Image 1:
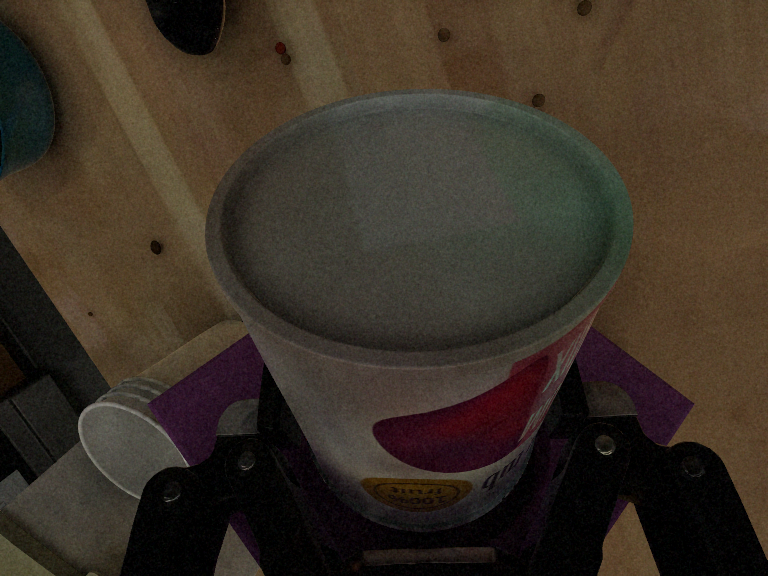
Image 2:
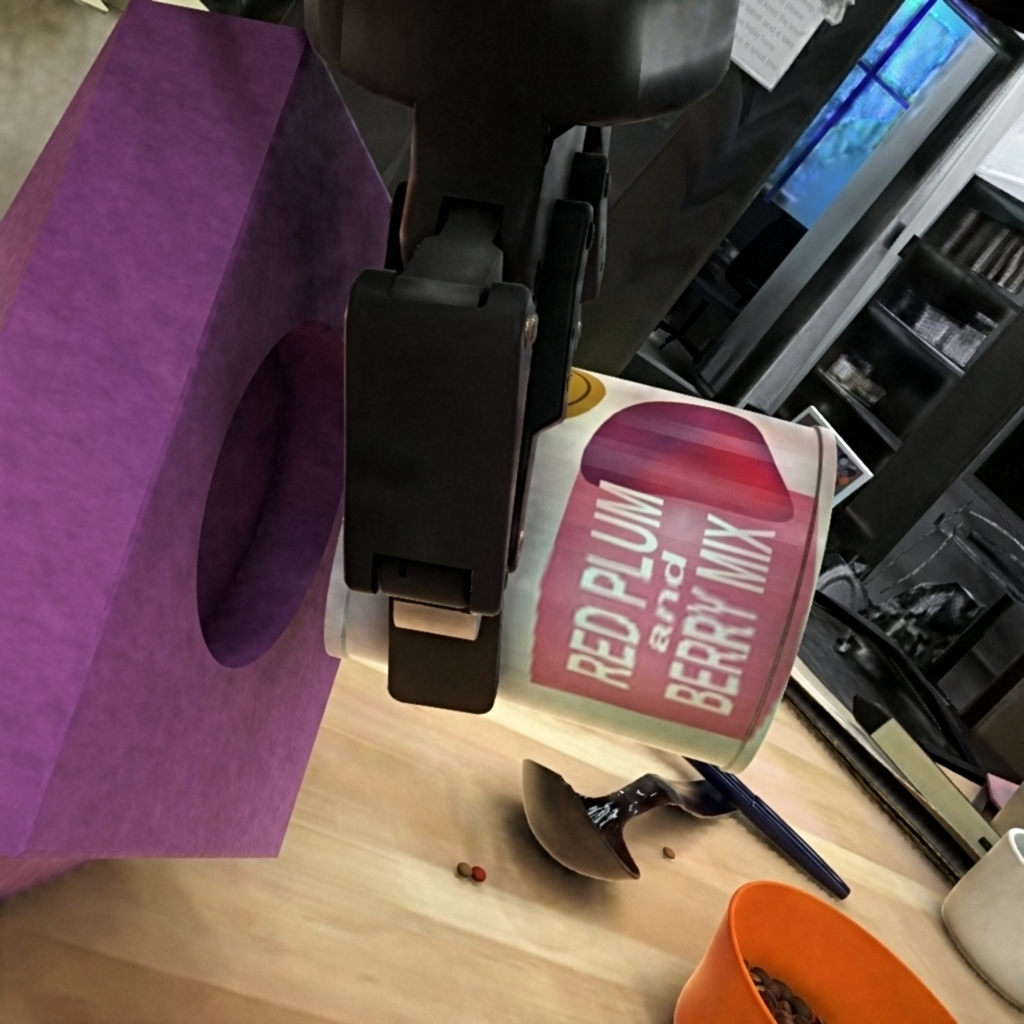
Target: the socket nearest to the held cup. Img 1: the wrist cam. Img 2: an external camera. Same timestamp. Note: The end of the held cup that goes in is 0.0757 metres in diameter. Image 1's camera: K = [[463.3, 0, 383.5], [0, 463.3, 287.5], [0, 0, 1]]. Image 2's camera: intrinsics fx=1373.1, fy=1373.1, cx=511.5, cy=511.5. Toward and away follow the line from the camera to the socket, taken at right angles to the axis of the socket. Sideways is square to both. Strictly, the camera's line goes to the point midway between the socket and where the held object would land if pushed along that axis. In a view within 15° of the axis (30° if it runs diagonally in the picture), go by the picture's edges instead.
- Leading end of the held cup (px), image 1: (417, 408)
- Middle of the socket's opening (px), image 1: (445, 427)
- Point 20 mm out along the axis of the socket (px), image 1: (455, 407)
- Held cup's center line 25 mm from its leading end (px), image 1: (417, 371)
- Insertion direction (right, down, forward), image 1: [-0.05, 0.57, 0.82]
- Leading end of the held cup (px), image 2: (376, 488)
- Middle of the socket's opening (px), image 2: (282, 495)
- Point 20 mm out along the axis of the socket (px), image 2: (369, 518)
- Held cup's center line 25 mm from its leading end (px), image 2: (486, 518)
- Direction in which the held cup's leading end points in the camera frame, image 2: [-0.96, -0.26, 0.05]
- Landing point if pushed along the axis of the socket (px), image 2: (306, 470)
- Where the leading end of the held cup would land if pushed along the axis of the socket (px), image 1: (412, 425)
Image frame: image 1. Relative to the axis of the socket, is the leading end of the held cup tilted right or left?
Right
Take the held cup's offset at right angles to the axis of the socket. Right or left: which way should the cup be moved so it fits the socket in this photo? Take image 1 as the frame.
right
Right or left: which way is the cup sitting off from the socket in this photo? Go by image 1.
left
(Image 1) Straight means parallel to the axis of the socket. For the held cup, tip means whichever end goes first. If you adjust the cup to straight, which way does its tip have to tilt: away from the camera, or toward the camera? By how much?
Away from the camera, 2 degrees
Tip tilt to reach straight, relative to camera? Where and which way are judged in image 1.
2° away from the camera.
